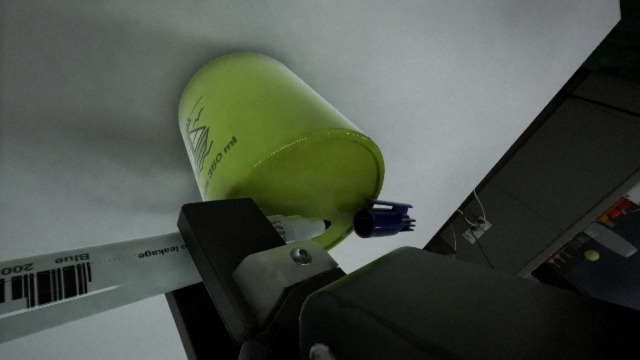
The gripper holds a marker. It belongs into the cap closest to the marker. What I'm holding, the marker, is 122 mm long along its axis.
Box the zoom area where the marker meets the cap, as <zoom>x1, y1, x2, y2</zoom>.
<zoom>250, 150, 390, 290</zoom>
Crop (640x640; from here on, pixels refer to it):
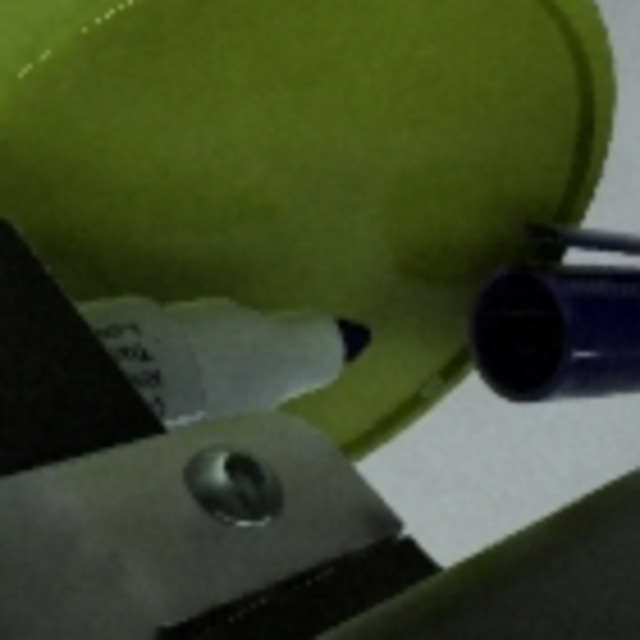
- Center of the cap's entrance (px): (517, 332)
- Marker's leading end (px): (366, 335)
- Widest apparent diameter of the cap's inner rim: 121 px
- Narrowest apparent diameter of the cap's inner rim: 91 px
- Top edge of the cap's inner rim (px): (514, 272)
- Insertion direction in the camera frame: [0.76, 0.09, 0.64]
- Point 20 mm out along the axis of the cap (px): (386, 335)
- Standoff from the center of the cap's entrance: 23 mm
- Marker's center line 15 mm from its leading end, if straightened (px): (244, 338)
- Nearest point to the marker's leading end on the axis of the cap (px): (364, 335)
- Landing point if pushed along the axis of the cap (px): (519, 331)
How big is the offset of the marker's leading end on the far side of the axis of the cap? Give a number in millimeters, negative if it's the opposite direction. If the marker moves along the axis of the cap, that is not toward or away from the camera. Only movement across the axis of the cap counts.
0
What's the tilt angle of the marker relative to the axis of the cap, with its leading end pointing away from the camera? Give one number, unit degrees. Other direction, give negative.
+6.8
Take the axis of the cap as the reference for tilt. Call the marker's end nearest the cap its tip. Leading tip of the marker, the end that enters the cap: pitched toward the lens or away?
Away
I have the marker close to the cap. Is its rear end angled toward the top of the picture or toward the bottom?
Bottom
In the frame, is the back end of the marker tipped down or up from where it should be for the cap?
down
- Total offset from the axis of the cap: 0 mm
